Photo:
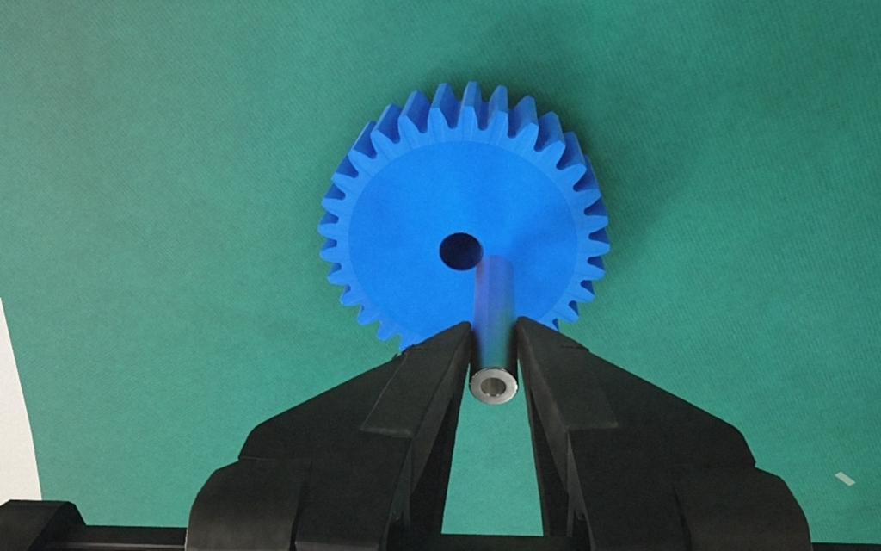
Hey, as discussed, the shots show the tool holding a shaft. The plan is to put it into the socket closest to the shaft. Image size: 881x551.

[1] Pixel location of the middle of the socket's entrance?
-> [461, 251]
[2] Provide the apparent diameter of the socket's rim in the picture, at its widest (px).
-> 41 px
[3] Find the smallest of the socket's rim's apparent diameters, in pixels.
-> 36 px
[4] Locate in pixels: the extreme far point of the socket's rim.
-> [460, 269]
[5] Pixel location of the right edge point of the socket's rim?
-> [481, 253]
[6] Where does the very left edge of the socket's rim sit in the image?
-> [440, 250]
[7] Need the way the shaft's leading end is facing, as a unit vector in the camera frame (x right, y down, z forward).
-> [0.08, -0.53, 0.84]
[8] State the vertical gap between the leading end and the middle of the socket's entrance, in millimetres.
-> 13.0 mm
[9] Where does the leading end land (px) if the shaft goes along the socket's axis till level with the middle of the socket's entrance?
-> [495, 251]
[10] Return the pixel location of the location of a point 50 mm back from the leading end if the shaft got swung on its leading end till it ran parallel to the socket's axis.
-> [492, 374]
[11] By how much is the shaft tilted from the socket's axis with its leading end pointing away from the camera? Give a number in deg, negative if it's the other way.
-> -1
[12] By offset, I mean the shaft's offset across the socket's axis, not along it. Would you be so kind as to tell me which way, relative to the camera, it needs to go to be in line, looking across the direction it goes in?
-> Away from the camera
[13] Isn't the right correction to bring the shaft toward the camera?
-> No
